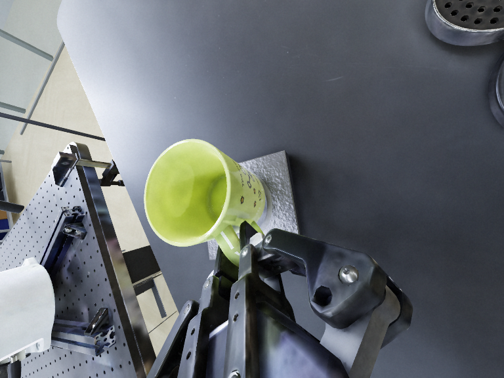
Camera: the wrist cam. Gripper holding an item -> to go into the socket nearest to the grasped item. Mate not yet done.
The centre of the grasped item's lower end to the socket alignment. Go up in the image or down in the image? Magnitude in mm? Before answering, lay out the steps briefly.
Leading end at x=235, y=199, socket at x=237, y=205
Gap along the axis ≈ 7.6 mm
Pushed straight in, it lands at x=237, y=199
Its miss has a component of 5.4 px up in the image
Scale that way ≈ 0.74 px/mm
Offset = 5.4 / 0.74 = 7.3 mm
Final answer: Down, 7.3 mm
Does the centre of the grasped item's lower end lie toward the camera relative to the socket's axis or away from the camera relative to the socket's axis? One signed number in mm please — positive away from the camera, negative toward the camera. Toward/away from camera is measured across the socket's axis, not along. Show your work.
Leading end at x=235, y=199, socket at x=237, y=205
Gap along the axis ≈ 7.6 mm
Pushed straight in, it lands at x=237, y=199
Its miss has a component of 0.9 px toward the camera
Scale that way ≈ 0.65 px/mm
Offset = 0.9 / 0.65 = 1.4 mm
Final answer: -1.4
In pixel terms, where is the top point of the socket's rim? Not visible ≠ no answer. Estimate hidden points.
x=234, y=174
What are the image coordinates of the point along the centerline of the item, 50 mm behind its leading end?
x=214, y=196
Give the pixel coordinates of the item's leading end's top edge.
x=234, y=169
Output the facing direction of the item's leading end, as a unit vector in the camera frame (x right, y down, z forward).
[0.35, 0.14, 0.93]
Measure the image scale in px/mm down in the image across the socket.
0.7
